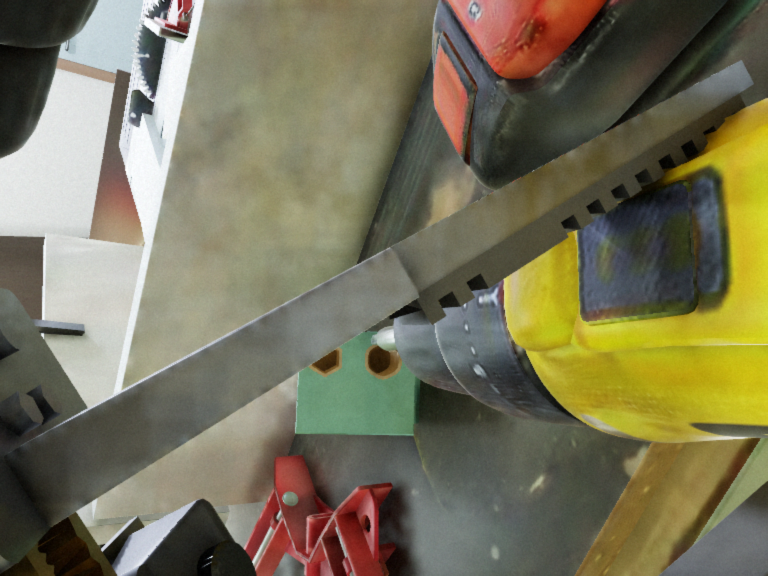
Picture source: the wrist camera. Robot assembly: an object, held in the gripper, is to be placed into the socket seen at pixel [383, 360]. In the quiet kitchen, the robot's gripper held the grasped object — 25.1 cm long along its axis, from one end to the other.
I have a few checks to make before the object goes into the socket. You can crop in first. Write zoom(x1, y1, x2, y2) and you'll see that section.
zoom(300, 280, 420, 400)
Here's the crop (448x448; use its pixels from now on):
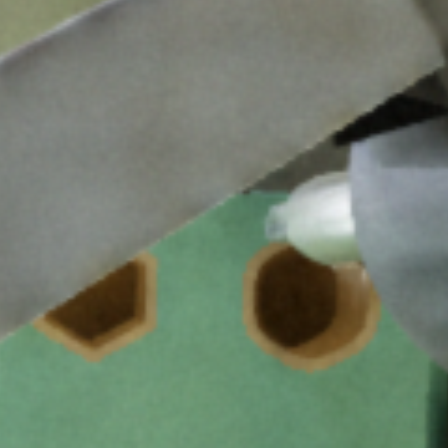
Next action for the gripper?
Swing the object's tail end 13° left and 2° down in the image, pivoting on its leading end. Shift the object 5.3 mm right and 8.4 mm down in the image. Then guide it straight in.
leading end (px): (269, 227)
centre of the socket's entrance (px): (311, 298)
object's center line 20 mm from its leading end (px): (329, 217)
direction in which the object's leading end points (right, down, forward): [-0.35, 0.14, 0.93]
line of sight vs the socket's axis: 7°
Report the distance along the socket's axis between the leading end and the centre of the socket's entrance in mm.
Unclear from nearly end-on: about 0 to 22 mm. A look from the side would settle it.
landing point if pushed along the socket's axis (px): (267, 227)
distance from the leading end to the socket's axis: 9.9 mm
